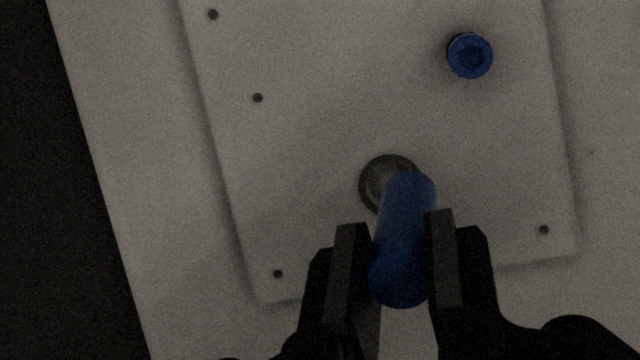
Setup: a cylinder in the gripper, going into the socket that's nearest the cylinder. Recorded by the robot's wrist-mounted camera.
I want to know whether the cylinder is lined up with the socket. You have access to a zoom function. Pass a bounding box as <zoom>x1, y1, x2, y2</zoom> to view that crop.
<zoom>300, 90, 530, 320</zoom>
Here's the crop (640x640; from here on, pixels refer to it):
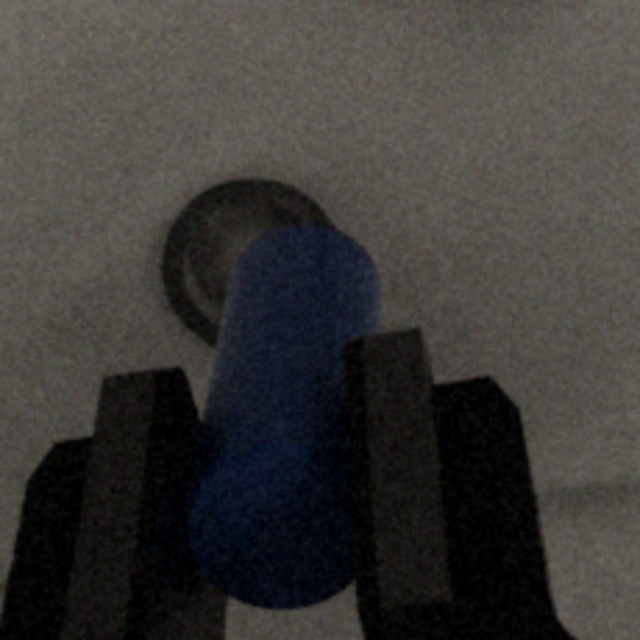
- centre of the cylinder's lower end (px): (305, 290)
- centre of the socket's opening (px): (253, 268)
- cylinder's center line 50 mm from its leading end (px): (284, 525)
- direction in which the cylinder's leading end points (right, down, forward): [0.14, -0.38, 0.91]
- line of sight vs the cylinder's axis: 23°

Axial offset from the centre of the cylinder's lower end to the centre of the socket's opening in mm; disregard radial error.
Unclear when looking along the axis: probably 19 to 45 mm. A look from the side would help.
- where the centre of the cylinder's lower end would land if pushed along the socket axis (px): (310, 233)
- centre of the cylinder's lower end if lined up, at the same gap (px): (242, 329)

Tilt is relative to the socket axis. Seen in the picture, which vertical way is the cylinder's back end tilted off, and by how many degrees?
Down, 8°

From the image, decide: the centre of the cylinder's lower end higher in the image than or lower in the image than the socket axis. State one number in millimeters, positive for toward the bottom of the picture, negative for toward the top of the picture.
-4

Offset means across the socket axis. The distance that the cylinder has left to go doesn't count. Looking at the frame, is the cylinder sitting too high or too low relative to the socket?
Too high
